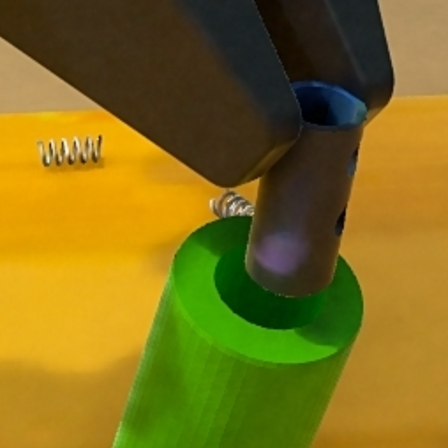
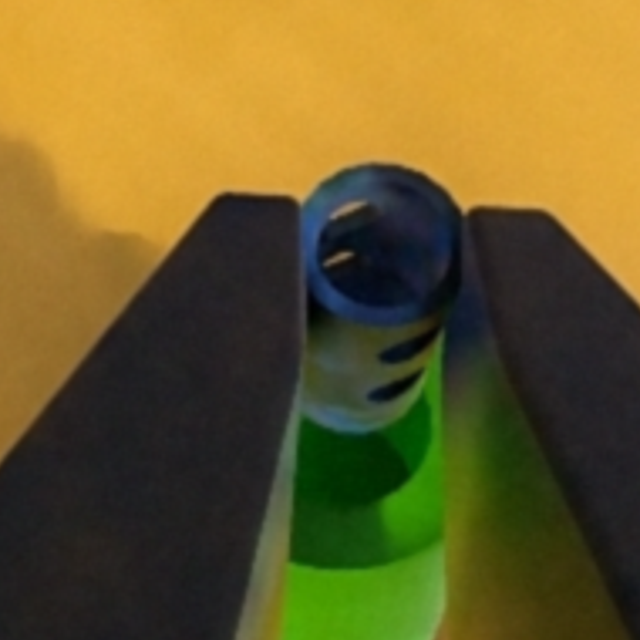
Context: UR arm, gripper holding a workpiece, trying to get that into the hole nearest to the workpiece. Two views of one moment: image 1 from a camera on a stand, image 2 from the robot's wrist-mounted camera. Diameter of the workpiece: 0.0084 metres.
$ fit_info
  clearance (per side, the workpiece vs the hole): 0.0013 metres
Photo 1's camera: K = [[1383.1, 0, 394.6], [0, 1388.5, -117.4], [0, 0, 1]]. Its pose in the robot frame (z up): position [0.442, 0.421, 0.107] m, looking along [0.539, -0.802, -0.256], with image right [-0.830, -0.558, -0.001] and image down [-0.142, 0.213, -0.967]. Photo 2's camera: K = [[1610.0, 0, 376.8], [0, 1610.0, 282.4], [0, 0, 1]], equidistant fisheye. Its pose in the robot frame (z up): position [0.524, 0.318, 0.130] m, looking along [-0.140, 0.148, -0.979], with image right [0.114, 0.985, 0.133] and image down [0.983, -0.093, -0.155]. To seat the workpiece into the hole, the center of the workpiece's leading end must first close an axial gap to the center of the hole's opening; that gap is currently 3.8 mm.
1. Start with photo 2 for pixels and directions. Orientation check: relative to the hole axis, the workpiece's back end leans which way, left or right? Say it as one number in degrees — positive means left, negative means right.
-1.9
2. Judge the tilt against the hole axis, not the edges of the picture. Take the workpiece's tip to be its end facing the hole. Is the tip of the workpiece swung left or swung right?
It's swung left.
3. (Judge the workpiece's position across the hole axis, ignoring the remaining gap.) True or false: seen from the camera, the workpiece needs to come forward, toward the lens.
True
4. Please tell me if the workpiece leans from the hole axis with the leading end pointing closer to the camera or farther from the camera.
farther
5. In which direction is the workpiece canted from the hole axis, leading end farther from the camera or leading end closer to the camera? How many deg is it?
9.0° farther
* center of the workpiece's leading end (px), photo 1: [289, 270]
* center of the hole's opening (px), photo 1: [269, 285]
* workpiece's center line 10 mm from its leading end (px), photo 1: [306, 180]
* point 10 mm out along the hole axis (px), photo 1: [298, 207]
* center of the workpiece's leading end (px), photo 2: [352, 364]
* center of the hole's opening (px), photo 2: [339, 420]
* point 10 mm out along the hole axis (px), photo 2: [350, 340]
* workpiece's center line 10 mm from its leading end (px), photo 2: [367, 303]
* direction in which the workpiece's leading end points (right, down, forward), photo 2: [-0.09, 0.36, 0.93]
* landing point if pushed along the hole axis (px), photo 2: [347, 394]
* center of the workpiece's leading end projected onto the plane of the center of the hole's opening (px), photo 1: [278, 299]
